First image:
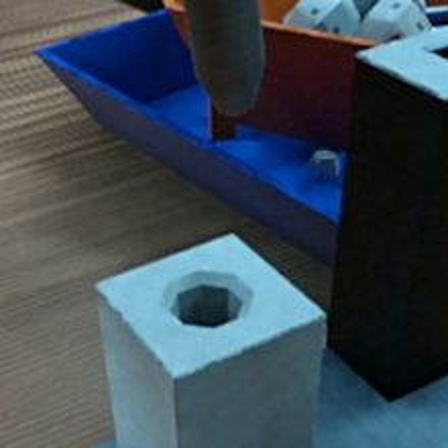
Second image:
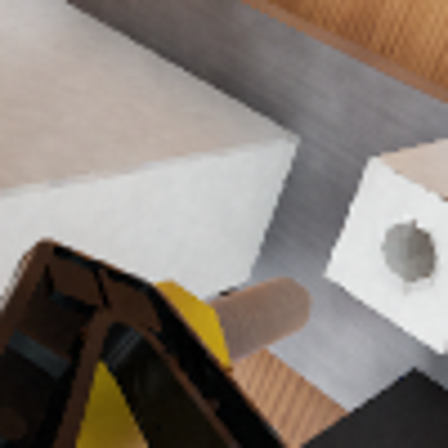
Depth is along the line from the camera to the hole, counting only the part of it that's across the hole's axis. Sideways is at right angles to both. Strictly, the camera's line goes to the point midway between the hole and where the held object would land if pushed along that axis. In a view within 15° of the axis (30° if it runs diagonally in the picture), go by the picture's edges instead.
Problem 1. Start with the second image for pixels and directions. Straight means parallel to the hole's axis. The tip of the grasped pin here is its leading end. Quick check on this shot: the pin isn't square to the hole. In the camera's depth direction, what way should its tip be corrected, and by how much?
Toward the camera, 8°
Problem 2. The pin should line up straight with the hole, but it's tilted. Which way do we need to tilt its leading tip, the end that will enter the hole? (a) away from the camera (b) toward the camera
b
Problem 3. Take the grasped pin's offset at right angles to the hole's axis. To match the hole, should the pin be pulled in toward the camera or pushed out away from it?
Pulled in
